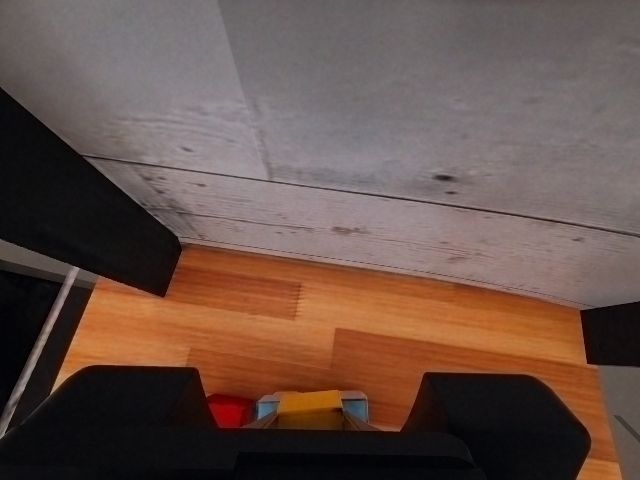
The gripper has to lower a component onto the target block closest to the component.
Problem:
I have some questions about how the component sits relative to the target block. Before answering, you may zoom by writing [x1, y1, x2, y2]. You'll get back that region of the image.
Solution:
[180, 240, 420, 480]
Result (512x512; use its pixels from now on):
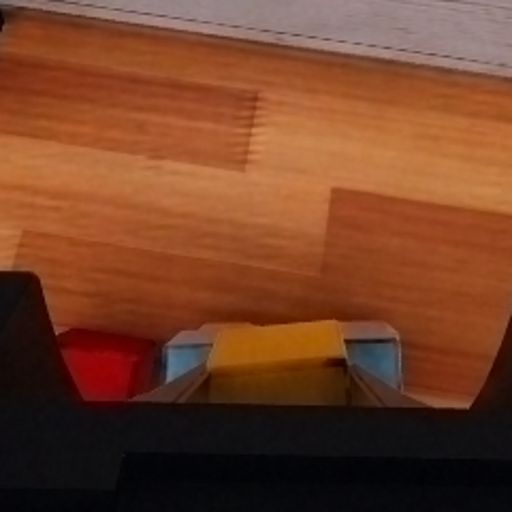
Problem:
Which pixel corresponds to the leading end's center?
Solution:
(283, 388)
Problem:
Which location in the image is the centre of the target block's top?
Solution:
(282, 406)
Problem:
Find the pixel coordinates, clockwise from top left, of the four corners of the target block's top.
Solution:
(161, 345), (399, 337), (408, 471), (156, 481)
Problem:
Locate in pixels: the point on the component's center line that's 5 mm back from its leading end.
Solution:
(283, 396)
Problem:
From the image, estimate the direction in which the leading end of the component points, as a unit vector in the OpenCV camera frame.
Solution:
[0.00, 0.20, 0.98]
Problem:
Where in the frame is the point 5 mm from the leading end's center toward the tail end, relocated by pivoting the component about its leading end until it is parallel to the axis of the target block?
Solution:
(283, 392)
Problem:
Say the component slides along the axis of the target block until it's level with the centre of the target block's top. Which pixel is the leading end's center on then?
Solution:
(283, 384)
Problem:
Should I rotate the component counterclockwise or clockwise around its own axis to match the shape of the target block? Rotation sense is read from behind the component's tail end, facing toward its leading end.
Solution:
Clockwise
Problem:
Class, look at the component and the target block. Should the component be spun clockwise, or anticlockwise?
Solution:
clockwise
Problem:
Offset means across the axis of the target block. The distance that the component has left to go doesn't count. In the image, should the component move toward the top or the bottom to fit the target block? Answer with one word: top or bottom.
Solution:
bottom
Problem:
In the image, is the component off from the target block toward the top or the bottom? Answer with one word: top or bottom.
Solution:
top
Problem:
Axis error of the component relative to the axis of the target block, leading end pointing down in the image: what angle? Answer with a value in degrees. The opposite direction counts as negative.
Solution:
-8
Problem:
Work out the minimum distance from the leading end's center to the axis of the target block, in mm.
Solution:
5
